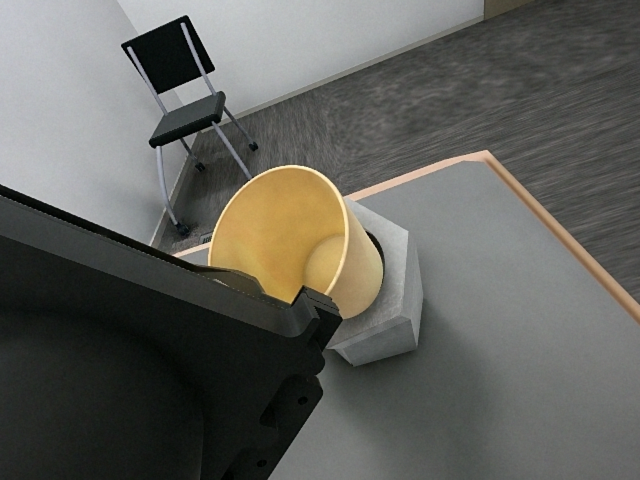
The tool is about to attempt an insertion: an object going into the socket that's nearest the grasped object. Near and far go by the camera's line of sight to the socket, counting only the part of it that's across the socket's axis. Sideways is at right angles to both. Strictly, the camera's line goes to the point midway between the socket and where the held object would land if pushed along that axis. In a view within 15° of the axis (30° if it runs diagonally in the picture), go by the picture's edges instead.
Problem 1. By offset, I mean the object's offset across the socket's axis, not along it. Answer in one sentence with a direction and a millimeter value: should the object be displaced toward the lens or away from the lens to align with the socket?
It should be displaced 5.3 mm away from the lens.

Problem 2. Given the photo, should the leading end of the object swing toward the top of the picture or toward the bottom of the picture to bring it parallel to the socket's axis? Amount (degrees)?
down, 1°

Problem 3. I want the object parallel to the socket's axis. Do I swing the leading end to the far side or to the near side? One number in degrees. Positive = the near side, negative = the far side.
-1

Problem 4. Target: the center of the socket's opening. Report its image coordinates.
(337, 268)

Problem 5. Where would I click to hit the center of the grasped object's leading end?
(341, 274)

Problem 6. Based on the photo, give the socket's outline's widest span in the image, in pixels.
97 px

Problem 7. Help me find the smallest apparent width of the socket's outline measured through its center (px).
87 px

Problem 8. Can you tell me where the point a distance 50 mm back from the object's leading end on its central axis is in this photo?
(300, 256)

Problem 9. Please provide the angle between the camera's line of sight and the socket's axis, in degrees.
27°

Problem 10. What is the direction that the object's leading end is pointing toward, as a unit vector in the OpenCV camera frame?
[0.47, 0.28, 0.84]

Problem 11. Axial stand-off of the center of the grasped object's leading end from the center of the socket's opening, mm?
1.6 mm

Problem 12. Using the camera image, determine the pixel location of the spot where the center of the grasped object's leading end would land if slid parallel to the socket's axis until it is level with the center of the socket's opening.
(342, 274)
